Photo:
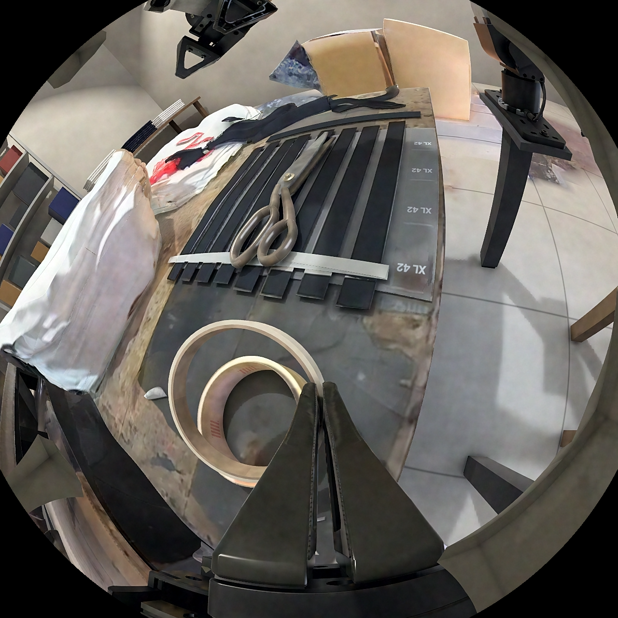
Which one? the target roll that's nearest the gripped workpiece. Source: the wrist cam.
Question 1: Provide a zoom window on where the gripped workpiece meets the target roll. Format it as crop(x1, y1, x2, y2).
crop(150, 220, 450, 520)
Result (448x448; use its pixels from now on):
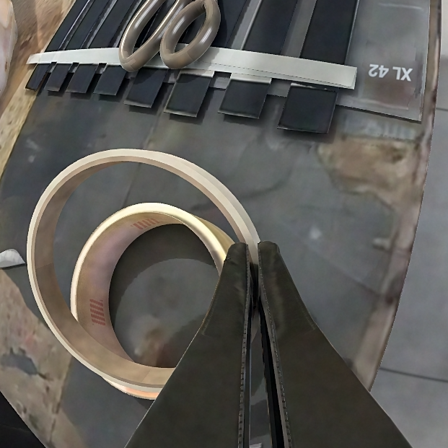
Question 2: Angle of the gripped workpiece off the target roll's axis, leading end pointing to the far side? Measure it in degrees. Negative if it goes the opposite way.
+14
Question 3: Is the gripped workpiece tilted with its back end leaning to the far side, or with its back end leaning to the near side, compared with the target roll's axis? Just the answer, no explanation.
Near side
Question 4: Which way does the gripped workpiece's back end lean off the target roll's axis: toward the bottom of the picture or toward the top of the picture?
Down
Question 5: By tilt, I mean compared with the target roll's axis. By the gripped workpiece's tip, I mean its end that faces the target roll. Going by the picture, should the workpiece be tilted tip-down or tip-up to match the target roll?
tip-down
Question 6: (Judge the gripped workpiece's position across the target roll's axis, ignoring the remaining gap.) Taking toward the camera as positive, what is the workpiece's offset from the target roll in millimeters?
21.0 mm
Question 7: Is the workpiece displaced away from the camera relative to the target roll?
No
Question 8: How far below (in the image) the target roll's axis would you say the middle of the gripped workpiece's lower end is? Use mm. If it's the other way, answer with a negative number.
-11.4
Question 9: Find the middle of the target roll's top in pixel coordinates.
(138, 300)
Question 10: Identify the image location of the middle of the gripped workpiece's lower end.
(142, 272)
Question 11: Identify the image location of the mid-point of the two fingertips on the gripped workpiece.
(253, 255)
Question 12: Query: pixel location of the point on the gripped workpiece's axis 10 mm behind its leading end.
(131, 280)
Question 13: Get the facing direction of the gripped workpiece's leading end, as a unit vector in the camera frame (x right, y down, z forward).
[0.14, 0.08, 0.99]
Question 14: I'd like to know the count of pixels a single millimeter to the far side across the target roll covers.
1.8
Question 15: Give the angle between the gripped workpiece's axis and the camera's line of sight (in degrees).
29
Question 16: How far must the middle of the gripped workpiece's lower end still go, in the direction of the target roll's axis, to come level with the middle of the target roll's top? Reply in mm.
25.3 mm
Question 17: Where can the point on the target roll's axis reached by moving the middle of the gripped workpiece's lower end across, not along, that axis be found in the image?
(98, 298)
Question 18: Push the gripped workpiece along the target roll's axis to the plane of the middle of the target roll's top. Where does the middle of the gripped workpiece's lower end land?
(180, 277)
